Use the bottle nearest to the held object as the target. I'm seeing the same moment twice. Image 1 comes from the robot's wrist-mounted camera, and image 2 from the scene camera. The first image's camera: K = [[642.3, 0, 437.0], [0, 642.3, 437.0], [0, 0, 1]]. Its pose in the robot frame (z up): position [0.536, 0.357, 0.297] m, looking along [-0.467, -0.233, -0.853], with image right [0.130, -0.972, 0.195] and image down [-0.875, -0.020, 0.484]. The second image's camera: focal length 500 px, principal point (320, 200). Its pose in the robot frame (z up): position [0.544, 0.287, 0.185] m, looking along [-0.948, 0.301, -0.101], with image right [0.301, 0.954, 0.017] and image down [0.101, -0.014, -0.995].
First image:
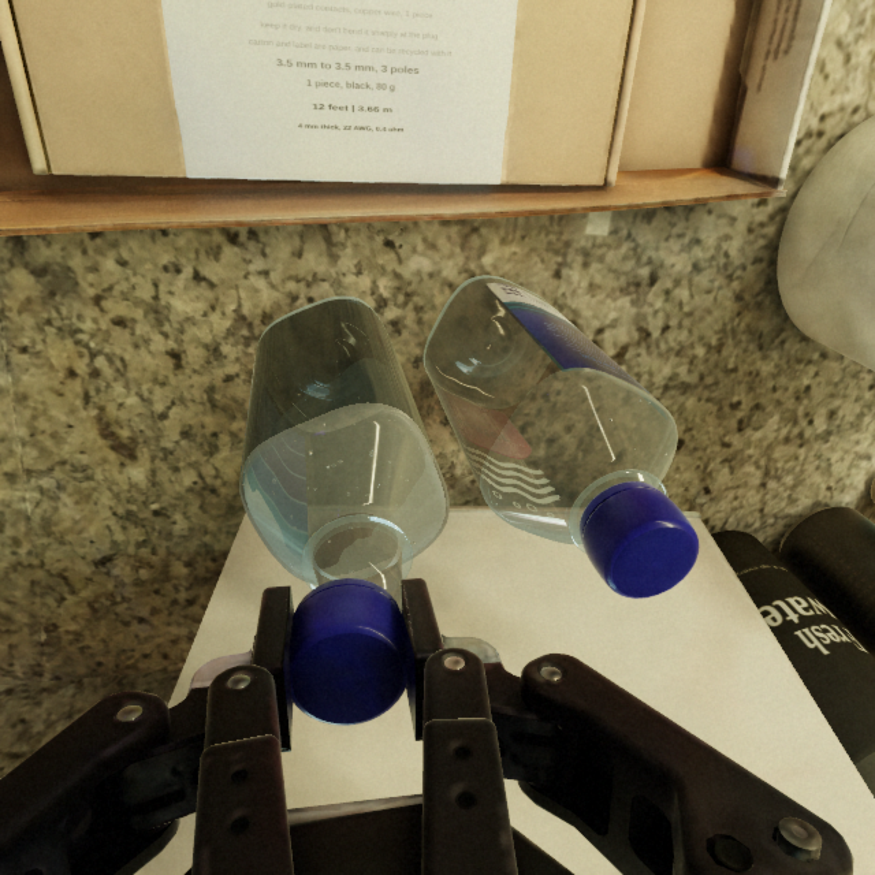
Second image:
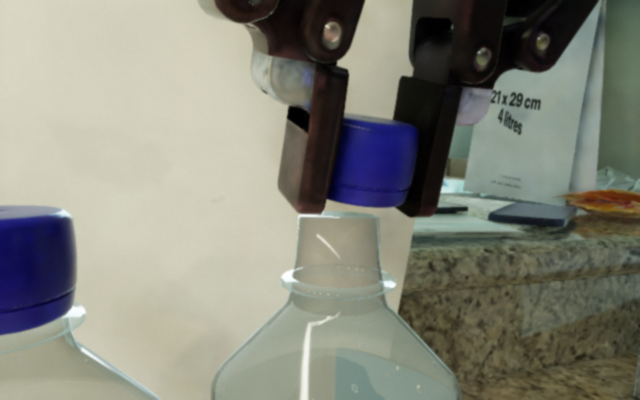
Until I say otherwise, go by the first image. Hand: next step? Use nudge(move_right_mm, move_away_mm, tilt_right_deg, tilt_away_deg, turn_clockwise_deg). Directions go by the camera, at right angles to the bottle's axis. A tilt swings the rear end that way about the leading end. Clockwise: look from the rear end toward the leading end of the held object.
nudge(4.9, 0.3, 3, 10, 0)
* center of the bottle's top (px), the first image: (364, 605)
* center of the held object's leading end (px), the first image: (347, 623)
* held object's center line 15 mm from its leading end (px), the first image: (348, 660)
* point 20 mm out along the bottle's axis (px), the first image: (371, 662)
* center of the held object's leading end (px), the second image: (355, 194)
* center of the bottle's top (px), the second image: (339, 215)
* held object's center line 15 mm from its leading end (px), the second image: (363, 142)
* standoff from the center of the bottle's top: 6.1 mm
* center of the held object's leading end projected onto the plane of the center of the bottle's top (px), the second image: (354, 215)
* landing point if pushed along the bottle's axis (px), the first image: (345, 607)
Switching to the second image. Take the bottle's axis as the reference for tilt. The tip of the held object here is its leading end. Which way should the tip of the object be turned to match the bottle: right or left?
Right
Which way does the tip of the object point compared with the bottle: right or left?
Left
